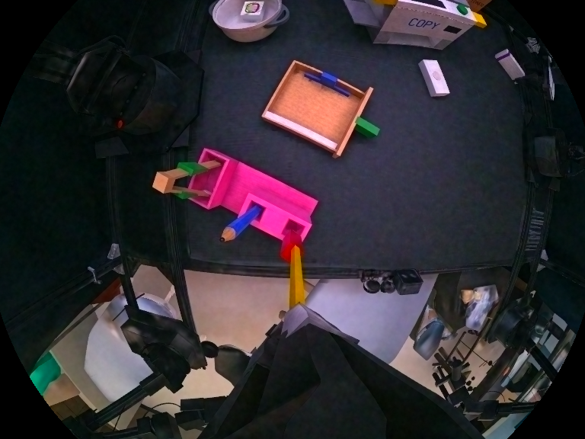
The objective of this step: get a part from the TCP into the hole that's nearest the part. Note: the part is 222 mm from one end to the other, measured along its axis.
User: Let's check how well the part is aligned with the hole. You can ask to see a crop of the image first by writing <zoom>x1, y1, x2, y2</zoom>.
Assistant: <zoom>240, 180, 340, 280</zoom>
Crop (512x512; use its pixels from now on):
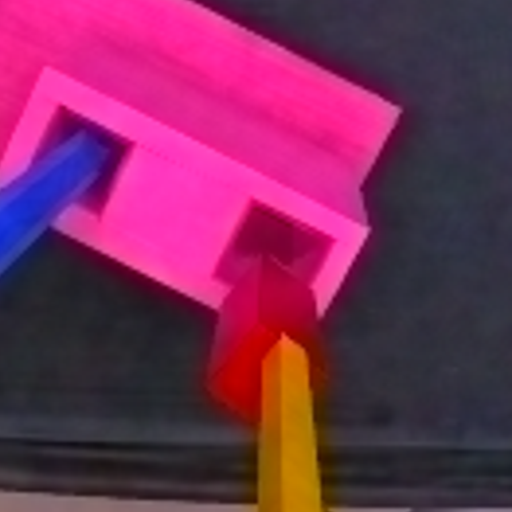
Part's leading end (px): (267, 297)
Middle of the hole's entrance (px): (271, 260)
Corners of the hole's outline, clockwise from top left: (250, 197), (335, 240), (291, 320), (208, 279)
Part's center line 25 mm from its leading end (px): (267, 327)
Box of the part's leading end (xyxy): [220, 251, 315, 343]
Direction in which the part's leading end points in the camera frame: [0.00, -0.15, 0.99]
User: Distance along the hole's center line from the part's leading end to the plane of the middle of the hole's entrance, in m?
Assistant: Can't tell exactly at this size: roughly 0.0000 to 0.0250 m. A closer look would settle it.
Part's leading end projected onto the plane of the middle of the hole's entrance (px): (269, 281)
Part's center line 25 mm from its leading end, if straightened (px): (263, 334)
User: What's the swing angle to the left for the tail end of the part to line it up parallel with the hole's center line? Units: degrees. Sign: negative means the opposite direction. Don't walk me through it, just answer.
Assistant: 1
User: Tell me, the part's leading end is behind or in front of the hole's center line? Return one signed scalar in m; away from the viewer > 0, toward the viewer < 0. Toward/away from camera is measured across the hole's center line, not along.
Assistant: 0.0052
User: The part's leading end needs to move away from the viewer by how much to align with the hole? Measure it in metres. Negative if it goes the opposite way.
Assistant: -0.0052
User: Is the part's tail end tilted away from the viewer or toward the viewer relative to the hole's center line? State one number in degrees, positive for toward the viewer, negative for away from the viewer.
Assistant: 3
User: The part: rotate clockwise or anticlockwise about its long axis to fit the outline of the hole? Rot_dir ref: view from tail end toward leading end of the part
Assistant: Anticlockwise
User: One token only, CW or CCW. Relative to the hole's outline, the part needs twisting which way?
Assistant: CCW
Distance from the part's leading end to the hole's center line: 0.0052 m
